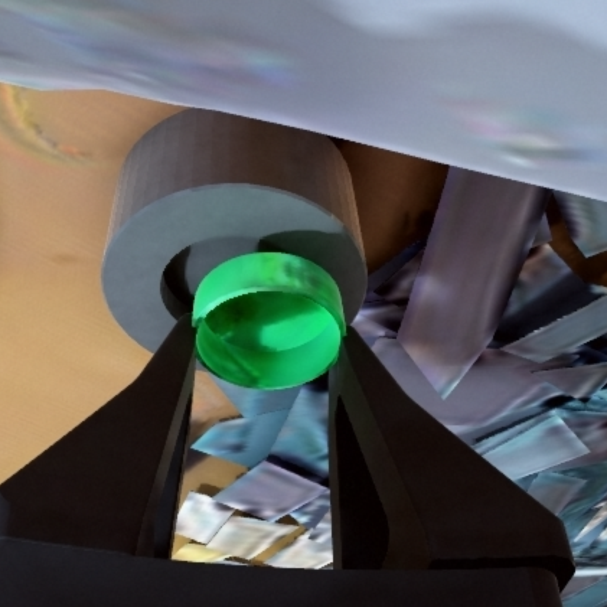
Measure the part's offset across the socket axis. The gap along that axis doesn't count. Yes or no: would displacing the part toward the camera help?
No
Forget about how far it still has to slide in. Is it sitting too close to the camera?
Yes
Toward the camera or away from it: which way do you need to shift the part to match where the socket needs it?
Away
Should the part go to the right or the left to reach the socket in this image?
The left
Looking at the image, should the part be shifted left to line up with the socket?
Yes
